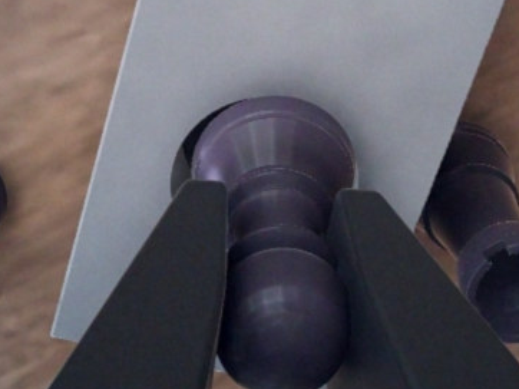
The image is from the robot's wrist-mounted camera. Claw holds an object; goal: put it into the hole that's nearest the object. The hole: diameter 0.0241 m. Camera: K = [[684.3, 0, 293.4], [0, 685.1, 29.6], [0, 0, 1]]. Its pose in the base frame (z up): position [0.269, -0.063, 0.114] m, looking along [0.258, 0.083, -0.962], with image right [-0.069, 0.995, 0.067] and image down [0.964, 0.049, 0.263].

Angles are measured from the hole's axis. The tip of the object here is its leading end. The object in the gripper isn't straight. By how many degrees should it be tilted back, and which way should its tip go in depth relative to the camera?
4°, tip away from the camera
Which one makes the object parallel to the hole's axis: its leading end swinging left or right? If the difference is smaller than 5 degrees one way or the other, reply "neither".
neither
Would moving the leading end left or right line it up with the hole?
Left
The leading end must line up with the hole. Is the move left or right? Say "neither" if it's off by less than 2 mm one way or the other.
neither
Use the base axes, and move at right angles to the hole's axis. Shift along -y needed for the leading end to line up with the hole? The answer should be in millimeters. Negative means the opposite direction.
0.8
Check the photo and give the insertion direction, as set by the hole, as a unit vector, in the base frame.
[0.00, 0.00, -1.00]
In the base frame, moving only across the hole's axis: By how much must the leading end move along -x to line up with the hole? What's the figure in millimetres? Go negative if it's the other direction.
-3.9
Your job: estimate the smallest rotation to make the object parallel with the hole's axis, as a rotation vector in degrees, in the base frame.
[0, -4, 0]
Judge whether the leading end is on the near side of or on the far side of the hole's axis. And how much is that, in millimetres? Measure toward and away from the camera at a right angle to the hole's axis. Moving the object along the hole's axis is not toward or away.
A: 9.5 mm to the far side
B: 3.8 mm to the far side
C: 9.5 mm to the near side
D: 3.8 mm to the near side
D
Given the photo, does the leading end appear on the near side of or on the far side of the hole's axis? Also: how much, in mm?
Near side, 3.8 mm
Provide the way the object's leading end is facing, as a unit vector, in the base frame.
[-0.06, 0.01, -1.00]
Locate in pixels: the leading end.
(274, 169)
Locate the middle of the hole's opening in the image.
(265, 185)
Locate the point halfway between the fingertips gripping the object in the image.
(263, 219)
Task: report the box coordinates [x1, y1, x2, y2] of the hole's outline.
[170, 96, 358, 267]
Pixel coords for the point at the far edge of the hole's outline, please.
(271, 267)
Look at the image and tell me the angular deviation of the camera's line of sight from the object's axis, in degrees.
30 degrees
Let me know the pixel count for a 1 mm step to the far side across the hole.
7.0
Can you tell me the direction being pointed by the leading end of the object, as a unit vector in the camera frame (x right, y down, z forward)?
[-0.05, -0.32, 0.94]
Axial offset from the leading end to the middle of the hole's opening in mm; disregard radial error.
3.1 mm
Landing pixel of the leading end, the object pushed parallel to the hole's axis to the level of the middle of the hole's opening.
(273, 157)
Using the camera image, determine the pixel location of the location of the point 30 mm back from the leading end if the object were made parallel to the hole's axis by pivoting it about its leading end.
(288, 340)
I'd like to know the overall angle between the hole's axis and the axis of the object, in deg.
4 degrees
